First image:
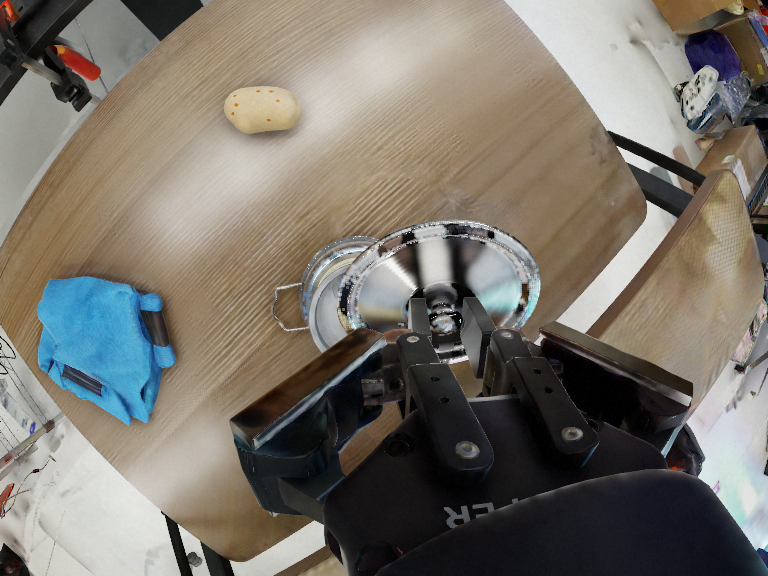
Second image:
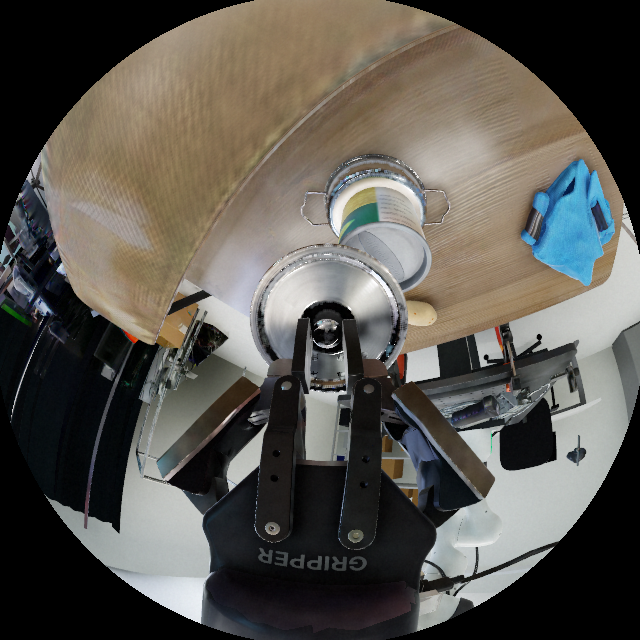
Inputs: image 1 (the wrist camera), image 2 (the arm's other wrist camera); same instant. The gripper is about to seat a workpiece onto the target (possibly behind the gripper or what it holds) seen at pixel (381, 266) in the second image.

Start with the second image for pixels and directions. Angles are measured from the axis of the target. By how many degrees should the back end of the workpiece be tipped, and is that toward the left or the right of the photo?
5°, toward the left.
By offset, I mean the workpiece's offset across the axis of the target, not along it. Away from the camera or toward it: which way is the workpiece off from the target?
away
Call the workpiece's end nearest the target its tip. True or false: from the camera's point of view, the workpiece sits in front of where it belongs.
False
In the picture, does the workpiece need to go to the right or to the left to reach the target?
It needs to go to the right.
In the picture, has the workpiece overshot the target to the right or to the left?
It has overshot to the left.
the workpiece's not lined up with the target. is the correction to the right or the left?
to the right
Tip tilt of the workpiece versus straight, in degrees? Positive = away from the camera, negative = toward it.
+36°
